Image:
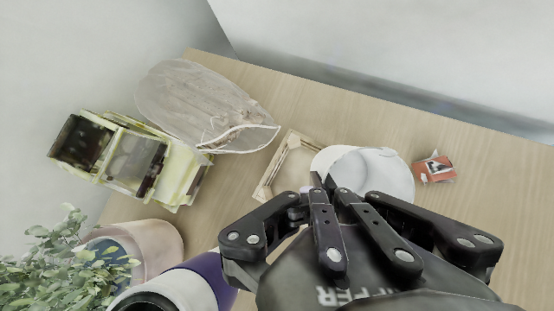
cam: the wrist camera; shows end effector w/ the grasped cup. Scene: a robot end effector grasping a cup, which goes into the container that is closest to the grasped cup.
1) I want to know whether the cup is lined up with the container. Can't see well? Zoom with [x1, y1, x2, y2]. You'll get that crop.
[170, 1, 480, 311]
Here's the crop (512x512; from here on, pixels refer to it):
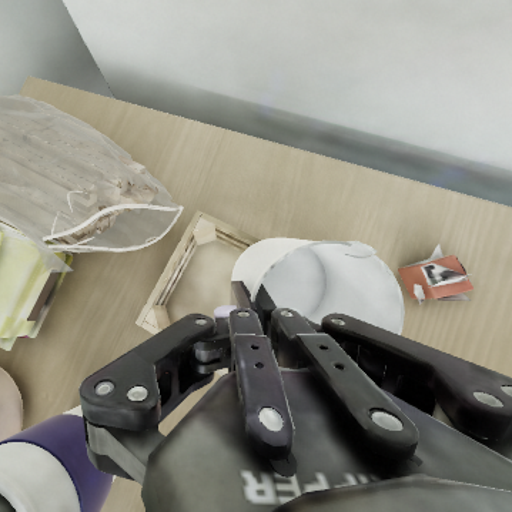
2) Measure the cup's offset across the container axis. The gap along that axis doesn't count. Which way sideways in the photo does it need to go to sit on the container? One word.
left
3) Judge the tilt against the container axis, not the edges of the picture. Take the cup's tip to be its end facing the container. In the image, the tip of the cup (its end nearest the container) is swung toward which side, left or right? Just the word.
left
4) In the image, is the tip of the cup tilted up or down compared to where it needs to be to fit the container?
up
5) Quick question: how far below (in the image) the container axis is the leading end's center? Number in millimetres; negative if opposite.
-23.3
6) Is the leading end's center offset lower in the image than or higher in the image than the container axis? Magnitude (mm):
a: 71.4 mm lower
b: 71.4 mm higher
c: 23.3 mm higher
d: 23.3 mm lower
c
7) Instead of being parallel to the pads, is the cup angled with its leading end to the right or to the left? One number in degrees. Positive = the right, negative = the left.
-0.2
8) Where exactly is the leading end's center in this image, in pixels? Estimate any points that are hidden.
[274, 280]
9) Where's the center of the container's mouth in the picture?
[252, 311]
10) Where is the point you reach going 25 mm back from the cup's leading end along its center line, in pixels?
[285, 288]
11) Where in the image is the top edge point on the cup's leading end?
[275, 237]
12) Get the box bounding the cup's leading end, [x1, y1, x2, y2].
[231, 238, 317, 321]
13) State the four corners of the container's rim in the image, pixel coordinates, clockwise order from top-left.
[199, 216], [375, 302], [316, 425], [142, 320]
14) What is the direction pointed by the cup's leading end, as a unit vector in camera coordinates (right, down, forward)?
[0.04, -0.13, 0.99]
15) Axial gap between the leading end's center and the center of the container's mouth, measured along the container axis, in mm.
Hard to tell from nearly end-on: about 0 to 22 mm. A look from the side would settle it.
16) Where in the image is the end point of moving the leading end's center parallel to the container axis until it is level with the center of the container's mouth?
[271, 282]
